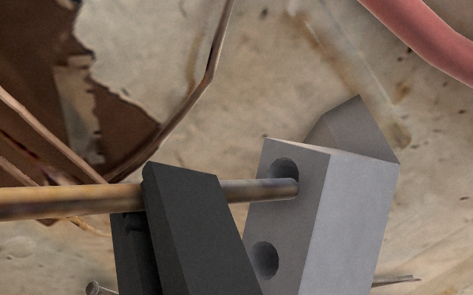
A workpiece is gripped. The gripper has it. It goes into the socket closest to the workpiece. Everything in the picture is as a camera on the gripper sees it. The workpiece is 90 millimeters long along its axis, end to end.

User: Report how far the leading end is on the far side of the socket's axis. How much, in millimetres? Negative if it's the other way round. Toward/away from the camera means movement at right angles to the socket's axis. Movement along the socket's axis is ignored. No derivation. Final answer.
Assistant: -4.6

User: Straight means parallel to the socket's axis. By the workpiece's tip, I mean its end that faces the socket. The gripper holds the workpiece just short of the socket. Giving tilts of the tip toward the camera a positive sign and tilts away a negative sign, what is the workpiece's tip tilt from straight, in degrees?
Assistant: +3°

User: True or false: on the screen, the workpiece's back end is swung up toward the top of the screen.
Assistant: False

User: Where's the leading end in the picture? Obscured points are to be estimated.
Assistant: (293, 188)

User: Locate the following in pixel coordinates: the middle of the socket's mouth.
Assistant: (282, 176)

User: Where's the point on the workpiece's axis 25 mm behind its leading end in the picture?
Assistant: (225, 192)

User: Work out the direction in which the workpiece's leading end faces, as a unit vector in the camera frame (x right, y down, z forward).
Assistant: [0.70, 0.02, 0.72]

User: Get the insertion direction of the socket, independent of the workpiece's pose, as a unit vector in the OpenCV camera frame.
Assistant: [0.65, 0.09, 0.75]

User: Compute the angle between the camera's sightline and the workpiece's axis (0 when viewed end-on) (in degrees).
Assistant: 38

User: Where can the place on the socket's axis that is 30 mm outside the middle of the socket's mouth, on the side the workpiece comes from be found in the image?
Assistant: (205, 170)

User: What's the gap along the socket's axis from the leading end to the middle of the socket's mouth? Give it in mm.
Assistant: 1.3 mm
